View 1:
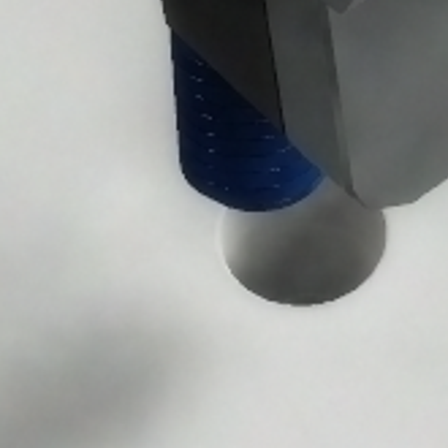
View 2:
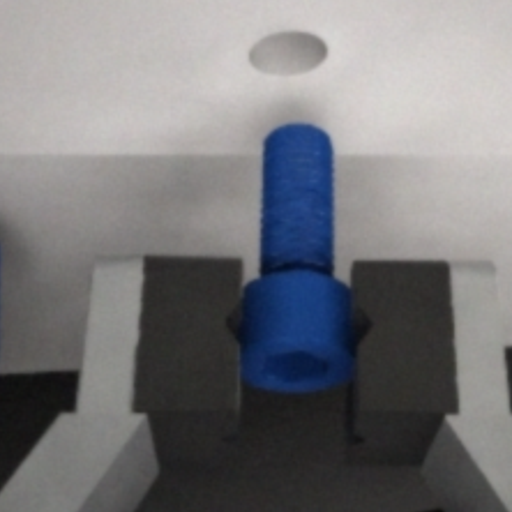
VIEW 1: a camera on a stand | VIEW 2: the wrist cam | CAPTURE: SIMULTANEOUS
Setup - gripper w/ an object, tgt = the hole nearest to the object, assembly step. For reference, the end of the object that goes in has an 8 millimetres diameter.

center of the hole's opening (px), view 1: (302, 233)
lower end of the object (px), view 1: (255, 160)
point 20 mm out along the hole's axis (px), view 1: (292, 25)
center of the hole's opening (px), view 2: (288, 55)
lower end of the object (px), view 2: (298, 144)
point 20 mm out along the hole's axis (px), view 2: (308, 205)
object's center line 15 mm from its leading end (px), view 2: (297, 256)
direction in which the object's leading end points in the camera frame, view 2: [-0.05, -0.83, 0.56]
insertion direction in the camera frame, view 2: [-0.16, -0.87, 0.46]
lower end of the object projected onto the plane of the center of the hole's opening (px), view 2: (288, 70)
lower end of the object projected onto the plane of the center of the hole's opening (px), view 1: (261, 265)
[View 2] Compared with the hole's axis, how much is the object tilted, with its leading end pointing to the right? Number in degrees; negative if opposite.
+7
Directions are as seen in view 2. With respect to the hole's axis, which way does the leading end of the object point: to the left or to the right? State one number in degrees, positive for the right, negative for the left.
+7
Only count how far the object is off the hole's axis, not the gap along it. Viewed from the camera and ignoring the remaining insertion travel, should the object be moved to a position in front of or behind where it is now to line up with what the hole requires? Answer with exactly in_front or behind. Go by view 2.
in_front
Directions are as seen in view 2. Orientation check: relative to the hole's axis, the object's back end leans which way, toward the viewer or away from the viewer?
toward
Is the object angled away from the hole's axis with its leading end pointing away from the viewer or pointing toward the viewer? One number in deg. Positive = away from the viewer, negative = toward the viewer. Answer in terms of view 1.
-9
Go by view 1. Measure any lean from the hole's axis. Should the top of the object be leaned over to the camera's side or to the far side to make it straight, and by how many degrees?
To the camera's side, 9 degrees.
